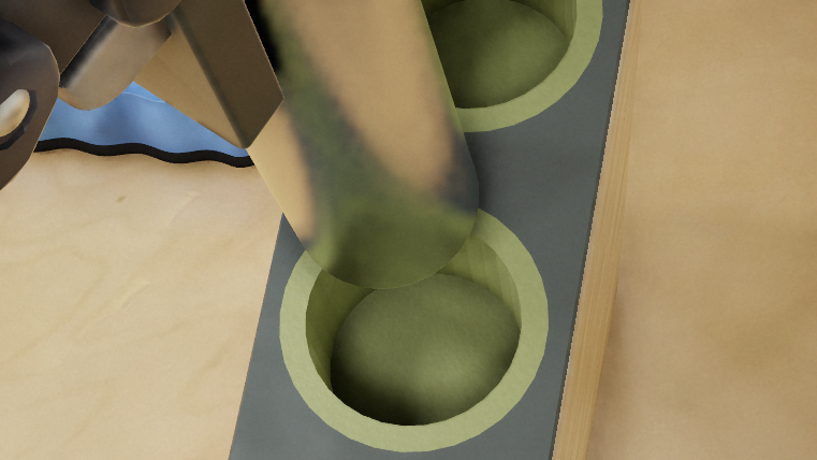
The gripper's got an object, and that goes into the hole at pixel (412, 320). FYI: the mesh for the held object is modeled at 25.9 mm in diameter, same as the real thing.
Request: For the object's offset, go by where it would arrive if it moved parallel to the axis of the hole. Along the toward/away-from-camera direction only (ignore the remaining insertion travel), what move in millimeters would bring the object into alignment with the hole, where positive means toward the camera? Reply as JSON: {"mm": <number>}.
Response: {"mm": 16.4}
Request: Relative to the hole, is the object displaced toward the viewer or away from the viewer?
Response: Away from the viewer
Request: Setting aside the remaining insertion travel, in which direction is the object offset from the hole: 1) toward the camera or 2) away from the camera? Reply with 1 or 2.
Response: 2
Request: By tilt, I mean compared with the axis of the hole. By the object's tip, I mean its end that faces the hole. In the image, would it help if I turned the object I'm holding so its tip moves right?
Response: No
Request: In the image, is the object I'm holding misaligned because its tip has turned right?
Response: Yes
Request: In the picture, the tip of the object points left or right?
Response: right
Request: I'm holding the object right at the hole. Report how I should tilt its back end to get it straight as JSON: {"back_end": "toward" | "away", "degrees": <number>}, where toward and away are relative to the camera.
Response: {"back_end": "toward", "degrees": 4}
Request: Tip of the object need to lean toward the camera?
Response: No
